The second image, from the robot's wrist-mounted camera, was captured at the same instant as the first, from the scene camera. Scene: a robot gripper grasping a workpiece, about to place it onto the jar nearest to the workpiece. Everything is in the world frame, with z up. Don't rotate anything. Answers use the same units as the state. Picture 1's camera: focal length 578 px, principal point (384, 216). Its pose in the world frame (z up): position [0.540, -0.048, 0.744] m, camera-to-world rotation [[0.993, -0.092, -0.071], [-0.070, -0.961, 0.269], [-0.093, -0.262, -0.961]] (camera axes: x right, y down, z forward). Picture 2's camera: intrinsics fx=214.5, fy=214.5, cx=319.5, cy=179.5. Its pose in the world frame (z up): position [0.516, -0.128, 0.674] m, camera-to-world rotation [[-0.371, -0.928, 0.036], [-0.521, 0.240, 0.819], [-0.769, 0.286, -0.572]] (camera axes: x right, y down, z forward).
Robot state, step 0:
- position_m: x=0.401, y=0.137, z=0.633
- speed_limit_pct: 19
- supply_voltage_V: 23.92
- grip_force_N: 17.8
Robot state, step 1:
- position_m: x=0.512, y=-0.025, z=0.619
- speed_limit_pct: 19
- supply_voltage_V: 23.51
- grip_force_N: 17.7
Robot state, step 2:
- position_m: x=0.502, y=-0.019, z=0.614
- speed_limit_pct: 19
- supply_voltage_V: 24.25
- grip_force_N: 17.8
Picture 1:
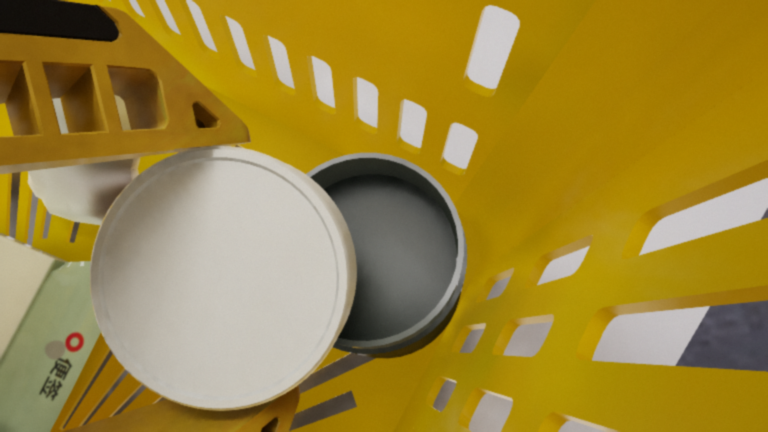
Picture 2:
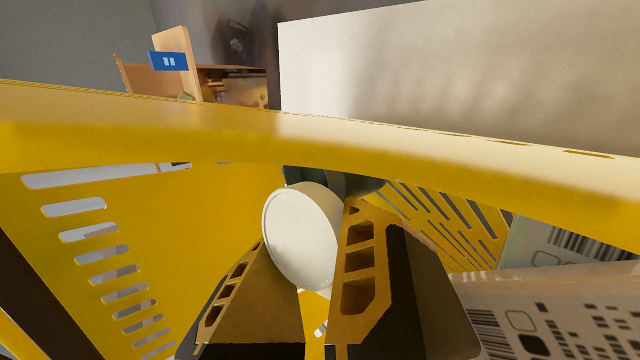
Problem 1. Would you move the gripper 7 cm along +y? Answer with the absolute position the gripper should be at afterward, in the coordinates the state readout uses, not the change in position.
x=0.502, y=0.051, z=0.614
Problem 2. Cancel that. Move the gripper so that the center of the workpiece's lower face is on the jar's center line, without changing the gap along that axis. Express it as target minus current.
x=0.028, y=0.006, z=0.000
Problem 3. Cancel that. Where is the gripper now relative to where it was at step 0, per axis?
x=0.101, y=-0.156, z=-0.019
